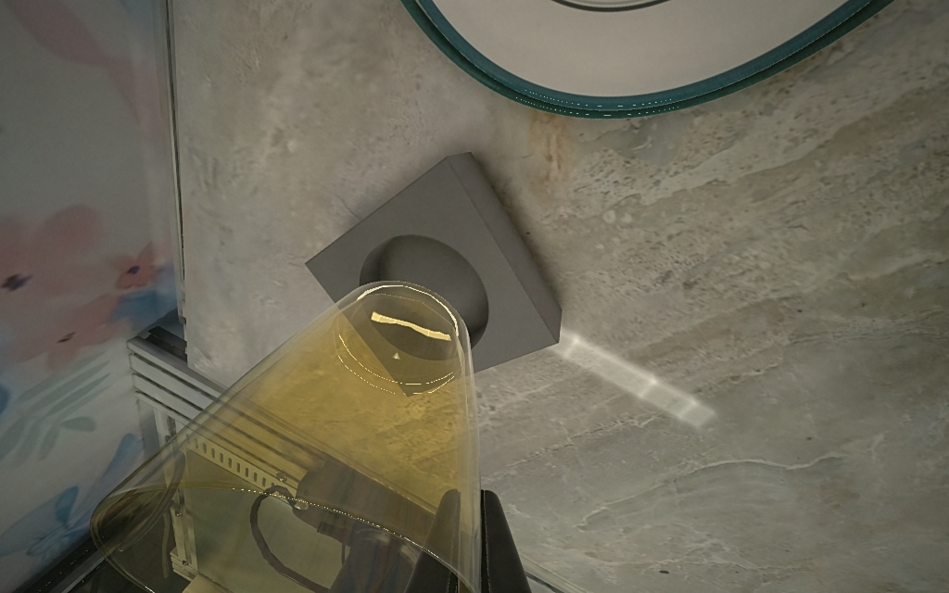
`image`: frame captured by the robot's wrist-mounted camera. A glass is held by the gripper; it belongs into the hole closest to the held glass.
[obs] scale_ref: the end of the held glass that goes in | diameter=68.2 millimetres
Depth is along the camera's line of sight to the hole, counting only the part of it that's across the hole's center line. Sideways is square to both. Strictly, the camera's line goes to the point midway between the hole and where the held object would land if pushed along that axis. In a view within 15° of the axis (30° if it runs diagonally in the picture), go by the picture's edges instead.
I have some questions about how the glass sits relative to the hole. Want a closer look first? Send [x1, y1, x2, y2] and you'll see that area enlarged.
[60, 63, 590, 593]
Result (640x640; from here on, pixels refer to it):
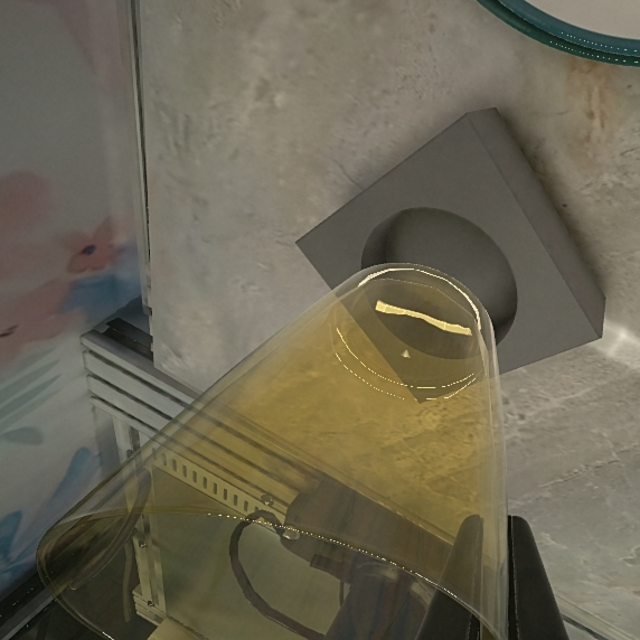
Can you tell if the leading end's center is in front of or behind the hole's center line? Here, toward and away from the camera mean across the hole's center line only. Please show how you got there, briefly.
Leading end at (413, 332), hole at (435, 289)
Gap along the axis ≈ 21.8 mm
Pushed straight in, it lands at (436, 305)
Its miss has a component of 11.1 px away from the viewer
Scale that way ≈ 1.92 px/mm
Offset = 11.1 / 1.92 = 5.8 mm
Answer: behind
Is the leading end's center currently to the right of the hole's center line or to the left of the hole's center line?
right
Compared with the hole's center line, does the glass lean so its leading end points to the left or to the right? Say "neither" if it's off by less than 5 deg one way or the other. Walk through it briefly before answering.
Leading end at (413, 332)
50 mm back along its center line: (364, 447)
If it were straight, that would be at (328, 432)
The difference has a component of 36.7 px to the right
At about 3.71 px/mm, that's 36.7 / 3.71 = 9.9 mm
Its tail end leans asin(9.9 / 50) = 11° that way, so its leading end points to the left
Answer: left
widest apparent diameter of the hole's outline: 169 px
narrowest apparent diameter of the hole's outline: 136 px
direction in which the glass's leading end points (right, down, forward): [0.08, -0.51, 0.86]
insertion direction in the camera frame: [0.27, -0.42, 0.86]
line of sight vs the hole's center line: 37 deg
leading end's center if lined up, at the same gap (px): (411, 315)
